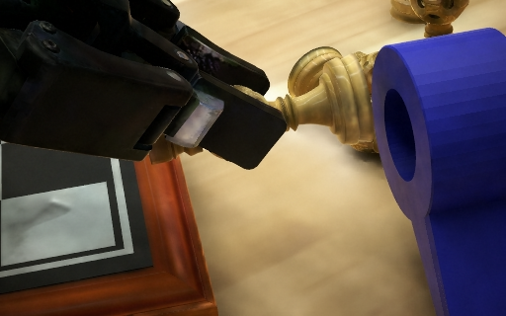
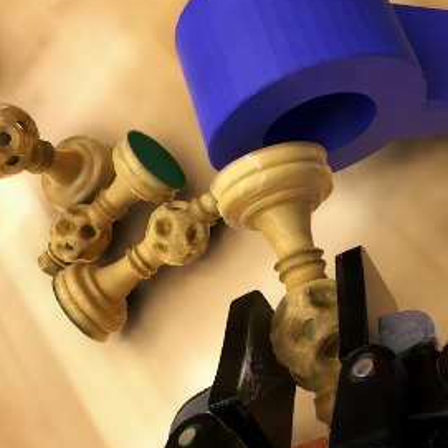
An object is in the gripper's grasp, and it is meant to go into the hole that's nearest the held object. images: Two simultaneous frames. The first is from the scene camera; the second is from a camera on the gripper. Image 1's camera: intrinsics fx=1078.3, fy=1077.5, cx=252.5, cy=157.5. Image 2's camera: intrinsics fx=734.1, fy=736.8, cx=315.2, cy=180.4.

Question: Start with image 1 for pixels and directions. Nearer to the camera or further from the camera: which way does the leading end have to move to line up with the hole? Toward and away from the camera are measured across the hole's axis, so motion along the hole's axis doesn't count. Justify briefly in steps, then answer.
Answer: Image 1: leading end at (360, 97), hole at (399, 135)
Image 2: leading end at (269, 172), hole at (320, 128)
Let g be the gap along the axis, d the offset away from image 1's camera, and s the offset downward in image 1
s ≈ -15.0 mm
In image 1 it looks 10.7 mm out along the axis: 0.96 g + 0.28 d + 0.01 s = 10.7
In image 2 it looks -16.4 mm across the axis (right is positive): -0.69 d + 0.72 s = -16.4
Solving: g = 8.9 mm, d = 8.1 mm
Answer: nearer
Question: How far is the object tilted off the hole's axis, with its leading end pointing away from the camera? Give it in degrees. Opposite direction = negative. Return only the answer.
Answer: -3
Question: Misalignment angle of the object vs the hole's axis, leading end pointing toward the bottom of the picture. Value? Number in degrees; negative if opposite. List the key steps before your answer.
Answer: Leading end at (360, 97)
50 mm back along its center line: (219, 129)
If it were straight, that would be at (218, 123)
The difference has a component of 6.0 px toward the bottom of the picture
At about 2.95 px/mm, that's 6.0 / 2.95 = 2.0 mm
Its back end leans asin(2.0 / 50) = 2° that way, so its leading end points toward the top of the picture
Answer: -2
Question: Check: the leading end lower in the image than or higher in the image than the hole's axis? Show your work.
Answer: Leading end at (360, 97), hole at (399, 135)
Gap along the axis ≈ 8.8 mm
Pushed straight in, it lands at (385, 93)
Its miss has a component of 43.8 px toward the top of the picture
Scale that way ≈ 2.93 px/mm
Offset = 43.8 / 2.93 = 14.9 mm
Answer: higher
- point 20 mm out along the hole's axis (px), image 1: (342, 145)
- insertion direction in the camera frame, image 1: [0.97, -0.18, 0.15]
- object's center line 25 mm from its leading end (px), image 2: (299, 261)
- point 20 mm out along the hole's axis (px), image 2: (345, 192)
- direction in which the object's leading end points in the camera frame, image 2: [-0.32, -0.88, 0.35]
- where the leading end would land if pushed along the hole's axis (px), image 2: (259, 143)
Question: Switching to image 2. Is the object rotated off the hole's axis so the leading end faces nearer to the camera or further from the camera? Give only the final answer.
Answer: nearer
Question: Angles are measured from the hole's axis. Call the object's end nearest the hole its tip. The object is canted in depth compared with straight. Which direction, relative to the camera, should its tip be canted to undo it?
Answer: Away from the camera
